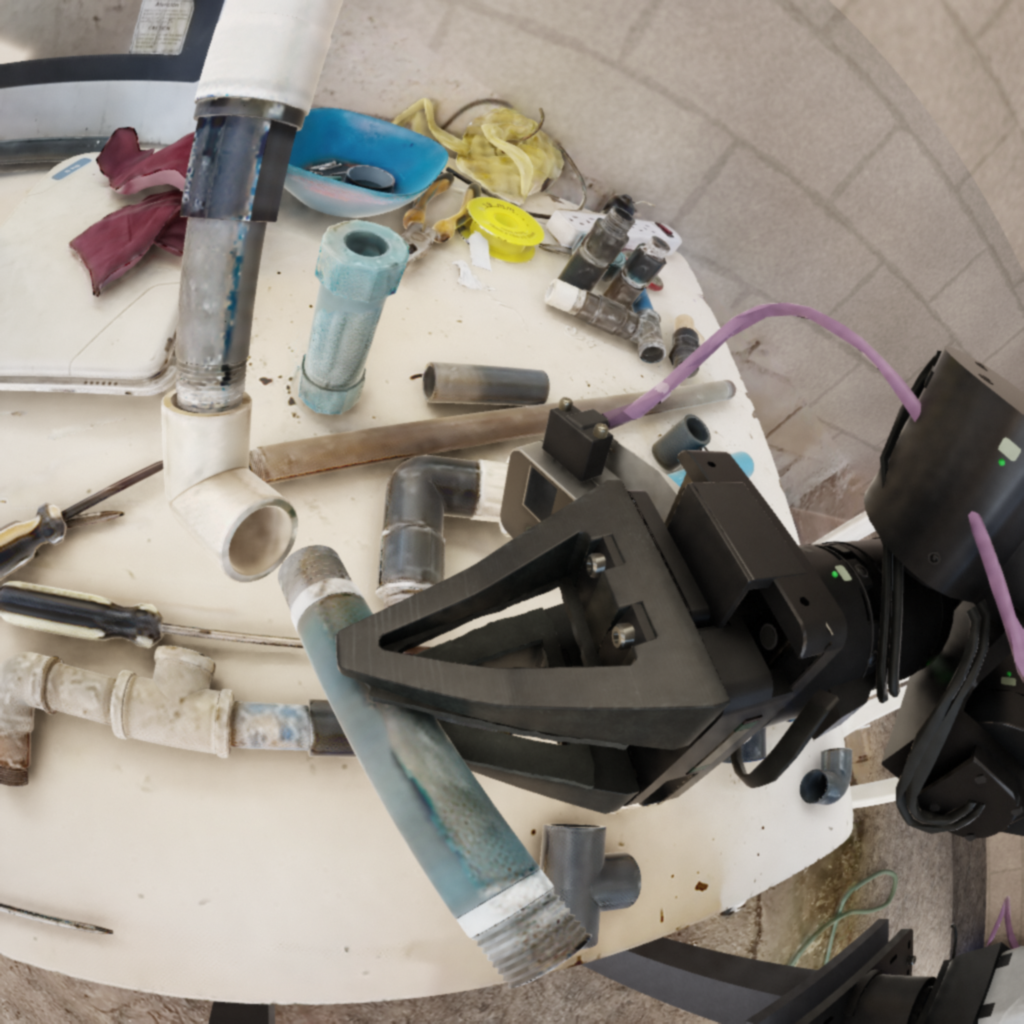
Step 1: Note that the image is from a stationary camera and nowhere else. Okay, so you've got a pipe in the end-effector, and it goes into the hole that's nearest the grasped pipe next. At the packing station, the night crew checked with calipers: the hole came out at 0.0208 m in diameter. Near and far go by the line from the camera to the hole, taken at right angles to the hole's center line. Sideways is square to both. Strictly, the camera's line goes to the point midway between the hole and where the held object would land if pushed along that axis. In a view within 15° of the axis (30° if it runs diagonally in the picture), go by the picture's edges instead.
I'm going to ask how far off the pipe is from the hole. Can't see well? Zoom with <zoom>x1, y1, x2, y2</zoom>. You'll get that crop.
<zoom>150, 370, 580, 800</zoom>
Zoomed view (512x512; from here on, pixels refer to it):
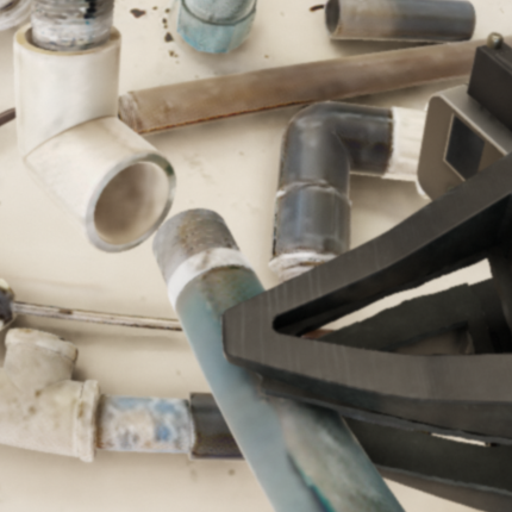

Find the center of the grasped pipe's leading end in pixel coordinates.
(189, 238)

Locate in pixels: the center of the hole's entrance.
(132, 204)

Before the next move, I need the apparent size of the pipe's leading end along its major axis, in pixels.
78 px

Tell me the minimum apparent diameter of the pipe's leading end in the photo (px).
53 px

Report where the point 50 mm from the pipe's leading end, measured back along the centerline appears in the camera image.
(273, 403)

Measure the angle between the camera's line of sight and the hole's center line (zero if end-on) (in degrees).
48°

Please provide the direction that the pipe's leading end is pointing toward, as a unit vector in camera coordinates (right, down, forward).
[-0.56, -0.61, 0.56]

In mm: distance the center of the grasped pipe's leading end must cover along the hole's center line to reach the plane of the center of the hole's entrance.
6.4 mm

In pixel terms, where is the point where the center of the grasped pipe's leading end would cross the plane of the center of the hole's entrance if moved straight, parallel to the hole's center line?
(173, 225)

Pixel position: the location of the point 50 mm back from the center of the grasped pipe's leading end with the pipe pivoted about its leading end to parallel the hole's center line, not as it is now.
(341, 356)

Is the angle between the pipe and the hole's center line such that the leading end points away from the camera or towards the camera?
Away

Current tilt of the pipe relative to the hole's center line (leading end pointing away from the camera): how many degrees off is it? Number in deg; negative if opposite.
9

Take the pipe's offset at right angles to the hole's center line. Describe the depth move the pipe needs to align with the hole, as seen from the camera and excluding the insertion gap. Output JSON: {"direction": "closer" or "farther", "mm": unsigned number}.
{"direction": "closer", "mm": 17.4}

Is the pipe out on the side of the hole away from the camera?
Yes

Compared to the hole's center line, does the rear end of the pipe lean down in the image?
Yes
